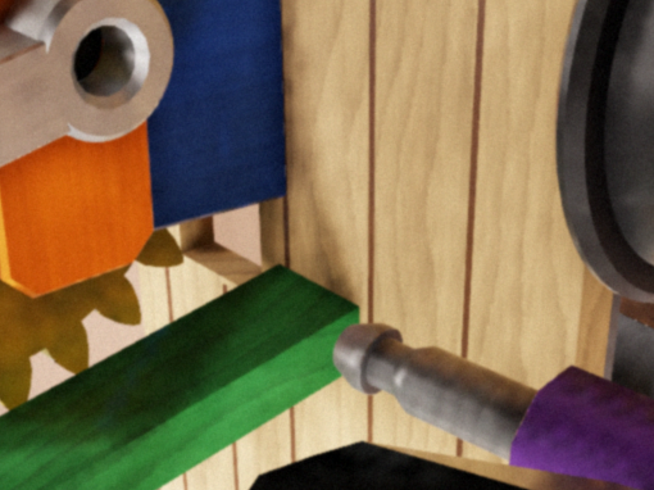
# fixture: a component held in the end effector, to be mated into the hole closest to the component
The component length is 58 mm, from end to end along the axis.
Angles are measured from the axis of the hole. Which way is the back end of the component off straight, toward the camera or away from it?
Away from the camera, by 7.2°.
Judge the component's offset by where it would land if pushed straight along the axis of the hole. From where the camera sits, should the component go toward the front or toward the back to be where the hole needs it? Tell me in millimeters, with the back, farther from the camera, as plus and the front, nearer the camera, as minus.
-10.3 mm
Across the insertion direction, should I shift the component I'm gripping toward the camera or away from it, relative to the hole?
I should shift it toward the camera.
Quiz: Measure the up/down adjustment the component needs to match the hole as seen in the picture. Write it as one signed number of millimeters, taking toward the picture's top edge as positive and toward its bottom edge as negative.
+13.1 mm
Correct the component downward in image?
No
